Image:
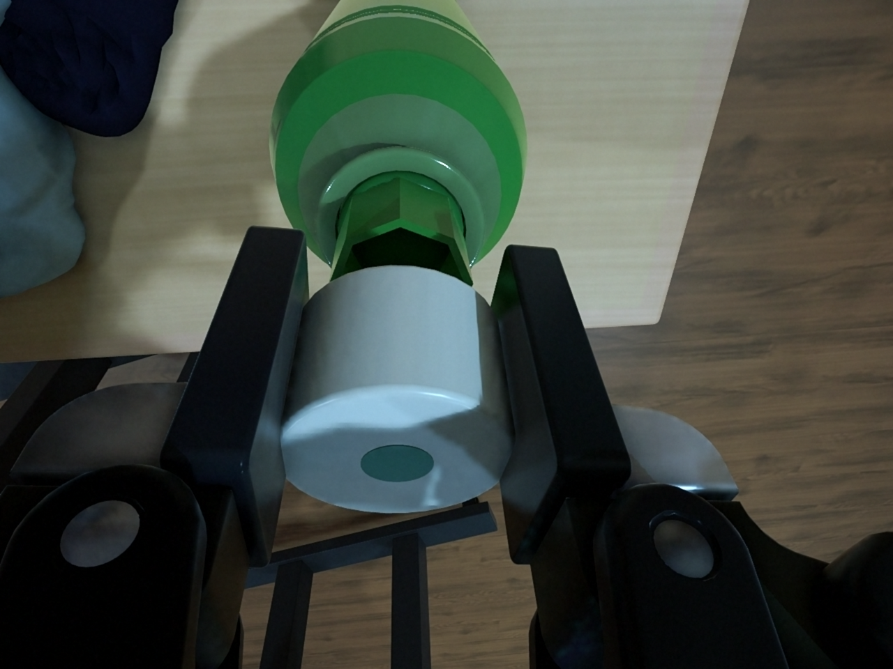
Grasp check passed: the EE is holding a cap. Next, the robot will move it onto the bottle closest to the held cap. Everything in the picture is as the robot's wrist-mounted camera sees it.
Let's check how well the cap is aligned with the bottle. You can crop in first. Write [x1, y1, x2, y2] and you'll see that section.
[180, 130, 570, 520]
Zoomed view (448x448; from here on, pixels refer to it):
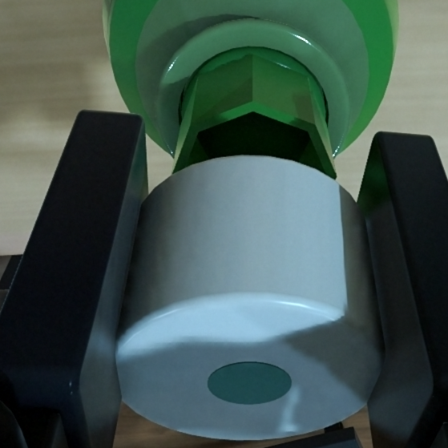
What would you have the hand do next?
Swing the cap's rear end 9° towards the camera, pivoting on its leading end. Then guide it straight on.
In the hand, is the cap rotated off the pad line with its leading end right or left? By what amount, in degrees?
0°
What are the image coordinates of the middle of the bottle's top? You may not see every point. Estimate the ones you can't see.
(254, 177)
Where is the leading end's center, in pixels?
(252, 240)
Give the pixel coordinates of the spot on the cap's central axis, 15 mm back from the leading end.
(250, 339)
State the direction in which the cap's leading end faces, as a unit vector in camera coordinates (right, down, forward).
[-0.05, -0.74, 0.67]
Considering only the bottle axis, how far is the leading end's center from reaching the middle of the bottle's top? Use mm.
15.2 mm
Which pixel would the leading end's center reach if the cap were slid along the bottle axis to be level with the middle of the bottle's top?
(252, 177)
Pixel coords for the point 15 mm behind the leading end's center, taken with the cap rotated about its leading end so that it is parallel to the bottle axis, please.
(252, 325)
